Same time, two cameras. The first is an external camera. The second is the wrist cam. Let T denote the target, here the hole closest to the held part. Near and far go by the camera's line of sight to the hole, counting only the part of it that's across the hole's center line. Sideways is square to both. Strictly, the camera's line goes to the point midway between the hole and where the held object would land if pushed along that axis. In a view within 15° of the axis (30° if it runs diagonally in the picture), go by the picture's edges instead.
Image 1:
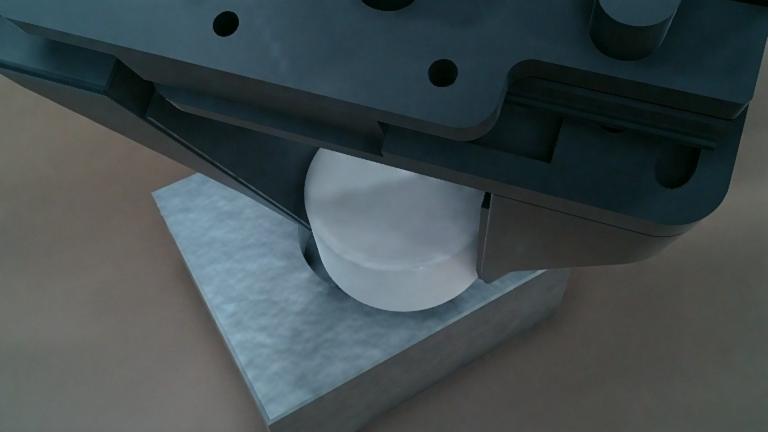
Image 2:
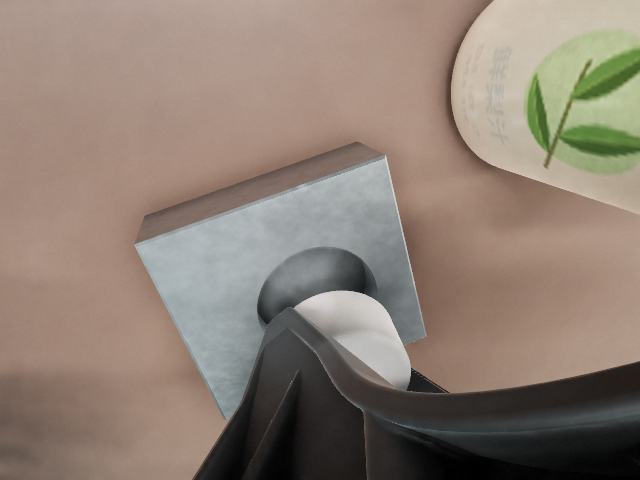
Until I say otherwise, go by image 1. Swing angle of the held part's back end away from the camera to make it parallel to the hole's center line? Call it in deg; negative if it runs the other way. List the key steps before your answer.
Leading end at [404, 230]
10 mm back along its center line: [402, 206]
If it were straight, that would be at [404, 201]
The difference has a component of 4.9 px nearer to the camera
At about 3.68 px/mm, that's 4.9 / 3.68 = 1.3 mm
Its back end leans asin(1.3 / 10) = 7° that way, so its leading end points further from the camera
Answer: 7
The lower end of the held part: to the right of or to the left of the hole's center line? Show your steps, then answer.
Leading end at [404, 230], hole at [383, 225]
Gap along the axis ≈ 8.6 mm
Pushed straight in, it lands at [405, 252]
Its miss has a component of 20.5 px to the right
Scale that way ≈ 4.23 px/mm
Offset = 20.5 / 4.23 = 4.8 mm
Answer: right
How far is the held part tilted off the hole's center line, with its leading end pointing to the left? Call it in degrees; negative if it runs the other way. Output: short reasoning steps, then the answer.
Leading end at [404, 230]
10 mm back along its center line: [402, 206]
If it were straight, that would be at [404, 201]
The difference has a component of 2.5 px to the left
At about 4.75 px/mm, that's 2.5 / 4.75 = 0.5 mm
Its back end leans asin(0.5 / 10) = 3° that way, so its leading end points to the right
Answer: -3
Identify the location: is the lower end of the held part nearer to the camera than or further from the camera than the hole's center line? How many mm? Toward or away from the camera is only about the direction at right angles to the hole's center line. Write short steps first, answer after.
Image 1: leading end at [404, 230], hole at [383, 225]
Image 2: leading end at [334, 340], hole at [319, 304]
Let g be the gap along the axis, d the offset away from image 1's camera, and s the offset to the right in image 1
s ≈ 4.9 mm
In image 1 it looks -1.3 mm out along the axis: 0.61 g + 0.79 d - 0.02 s = -1.3
In image 2 it looks 12.6 mm out along the axis: 0.53 g - 0.68 d + 0.5 s = 12.6
Solving: g = 8.6 mm, d = -8.2 mm
Answer: nearer, 8.2 mm
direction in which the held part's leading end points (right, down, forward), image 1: [0.08, 0.50, 0.86]
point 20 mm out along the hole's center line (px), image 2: [335, 337]
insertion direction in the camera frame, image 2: [-0.24, -0.35, 0.90]
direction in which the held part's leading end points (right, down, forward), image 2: [-0.16, -0.46, 0.87]
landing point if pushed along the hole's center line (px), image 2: [327, 326]
